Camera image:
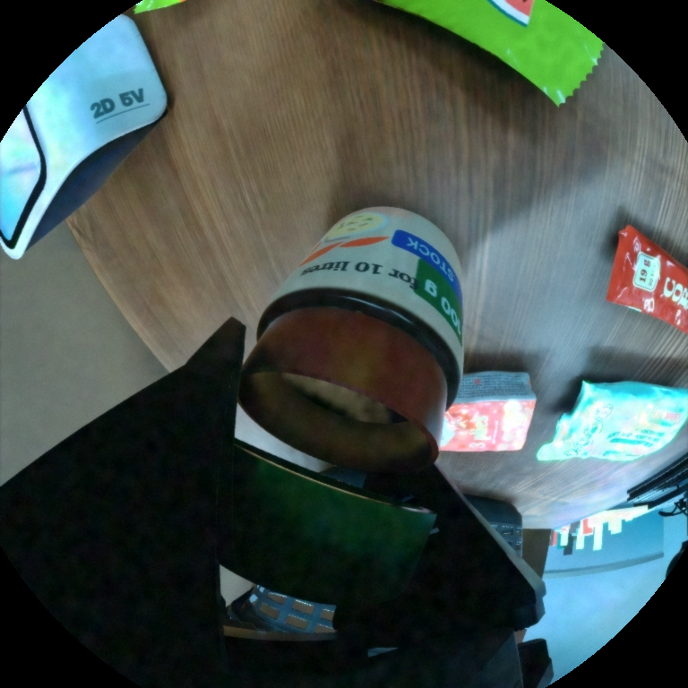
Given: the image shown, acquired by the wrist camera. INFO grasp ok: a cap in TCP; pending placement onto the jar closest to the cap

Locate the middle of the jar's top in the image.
(329, 435)
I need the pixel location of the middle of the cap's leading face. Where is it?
(313, 473)
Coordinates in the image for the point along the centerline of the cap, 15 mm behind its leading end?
(293, 522)
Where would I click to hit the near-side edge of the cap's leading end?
(310, 479)
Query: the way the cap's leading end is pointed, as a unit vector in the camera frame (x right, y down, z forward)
[0.34, -0.83, 0.43]
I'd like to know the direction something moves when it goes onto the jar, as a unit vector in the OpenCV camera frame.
[0.31, -0.72, 0.62]
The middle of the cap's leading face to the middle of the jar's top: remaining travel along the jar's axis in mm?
11.0 mm
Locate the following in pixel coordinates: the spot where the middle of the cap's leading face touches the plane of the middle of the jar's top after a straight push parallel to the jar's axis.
(326, 438)
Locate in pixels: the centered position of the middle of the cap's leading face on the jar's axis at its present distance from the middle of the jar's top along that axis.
(314, 471)
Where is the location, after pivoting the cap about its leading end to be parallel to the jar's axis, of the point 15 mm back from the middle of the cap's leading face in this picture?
(292, 524)
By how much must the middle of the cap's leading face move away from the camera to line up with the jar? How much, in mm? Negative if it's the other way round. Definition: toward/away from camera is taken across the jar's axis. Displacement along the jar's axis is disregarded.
-2.9
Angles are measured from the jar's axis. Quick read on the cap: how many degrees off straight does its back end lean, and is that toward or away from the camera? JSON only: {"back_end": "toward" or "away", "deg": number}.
{"back_end": "away", "deg": 13}
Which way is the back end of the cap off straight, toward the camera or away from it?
Away from the camera, by 13°.
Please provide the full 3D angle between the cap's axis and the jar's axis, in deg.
13
